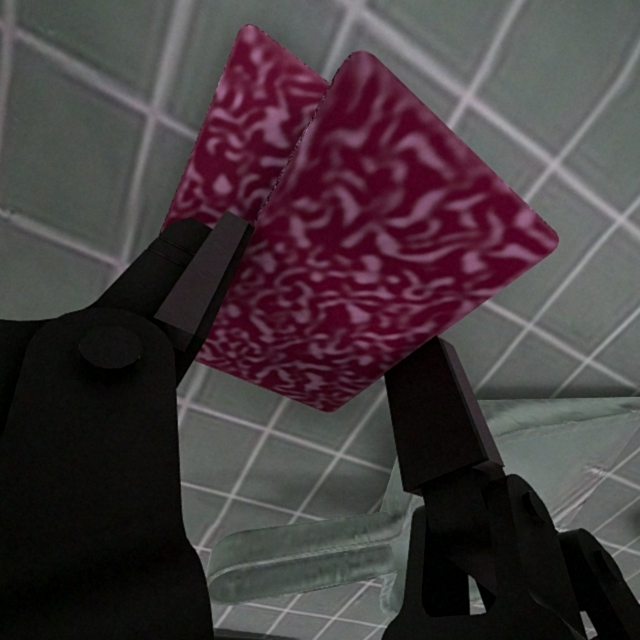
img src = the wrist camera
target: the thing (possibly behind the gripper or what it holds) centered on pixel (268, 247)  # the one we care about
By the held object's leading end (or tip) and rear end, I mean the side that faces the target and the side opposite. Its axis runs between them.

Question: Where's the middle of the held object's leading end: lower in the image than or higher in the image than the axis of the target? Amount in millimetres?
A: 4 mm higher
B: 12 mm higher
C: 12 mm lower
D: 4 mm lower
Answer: C
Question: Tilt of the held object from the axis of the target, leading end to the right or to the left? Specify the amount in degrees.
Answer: right, 6°
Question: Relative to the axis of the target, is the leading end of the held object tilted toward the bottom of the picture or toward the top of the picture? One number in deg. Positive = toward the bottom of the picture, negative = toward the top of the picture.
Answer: -18
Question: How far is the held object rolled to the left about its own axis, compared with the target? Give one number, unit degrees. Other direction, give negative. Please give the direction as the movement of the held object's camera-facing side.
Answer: -1
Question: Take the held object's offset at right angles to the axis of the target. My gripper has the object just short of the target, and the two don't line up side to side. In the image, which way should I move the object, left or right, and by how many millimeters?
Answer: Left, 19 mm
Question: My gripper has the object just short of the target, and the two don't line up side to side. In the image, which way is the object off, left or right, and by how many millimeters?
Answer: Right, 19 mm
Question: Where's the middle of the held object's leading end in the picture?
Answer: (335, 305)
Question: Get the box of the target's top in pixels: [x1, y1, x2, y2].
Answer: [123, 15, 433, 389]
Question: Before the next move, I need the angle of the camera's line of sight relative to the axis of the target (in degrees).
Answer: 12°
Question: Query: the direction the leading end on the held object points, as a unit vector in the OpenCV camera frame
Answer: [0.04, -0.67, 0.74]
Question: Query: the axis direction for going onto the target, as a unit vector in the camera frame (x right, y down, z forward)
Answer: [-0.08, -0.41, 0.91]
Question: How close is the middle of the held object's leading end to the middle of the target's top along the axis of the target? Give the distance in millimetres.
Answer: Hard to tell from nearly end-on: probably 9 to 20 mm. A side view would help.
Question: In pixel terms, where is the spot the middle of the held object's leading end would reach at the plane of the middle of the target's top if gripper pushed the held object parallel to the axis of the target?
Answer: (328, 284)
